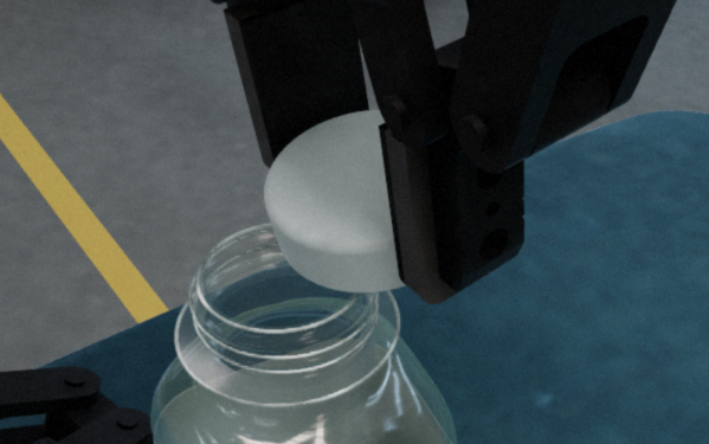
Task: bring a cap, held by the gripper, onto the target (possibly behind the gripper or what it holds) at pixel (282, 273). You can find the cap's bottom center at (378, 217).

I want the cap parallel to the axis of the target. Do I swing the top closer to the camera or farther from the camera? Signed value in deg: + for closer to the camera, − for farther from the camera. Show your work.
If it were straight, the cap would be seen about 51° from end-on
It's seen about 46° from end-on
Its top leans 51 - 46 = 5° closer to the camera, so its bottom points farther from the camera
Final answer: -5
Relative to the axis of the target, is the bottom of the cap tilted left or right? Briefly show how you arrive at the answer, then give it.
Bottom at (378, 217)
10 mm back along its center line: (368, 179)
If it were straight, that would be at (376, 175)
The difference has a component of 8.9 px left
At about 5.43 px/mm, that's 8.9 / 5.43 = 1.6 mm
Its top leans asin(1.6 / 10) = 9° that way, so its bottom points right
Final answer: Right
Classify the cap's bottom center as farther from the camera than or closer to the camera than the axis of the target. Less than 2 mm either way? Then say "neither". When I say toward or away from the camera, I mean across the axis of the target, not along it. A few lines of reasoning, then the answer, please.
Bottom at (378, 217), target at (282, 273)
Gap along the axis ≈ 8.7 mm
Pushed straight on, it lands at (380, 251)
Its miss has a component of 14.5 px farther from the camera
Scale that way ≈ 3.32 px/mm
Offset = 14.5 / 3.32 = 4.4 mm
Final answer: Farther
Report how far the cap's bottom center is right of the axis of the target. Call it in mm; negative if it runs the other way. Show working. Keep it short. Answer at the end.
Bottom at (378, 217), target at (282, 273)
Gap along the axis ≈ 8.7 mm
Pushed straight on, it lands at (380, 251)
Its miss has a component of 99.5 px right
Scale that way ≈ 5.22 px/mm
Offset = 99.5 / 5.22 = 19.1 mm
Final answer: 19.1
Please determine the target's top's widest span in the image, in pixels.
174 px
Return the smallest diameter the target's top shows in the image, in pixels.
110 px
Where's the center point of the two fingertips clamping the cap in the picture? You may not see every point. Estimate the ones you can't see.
(383, 192)
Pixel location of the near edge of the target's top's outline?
(285, 332)
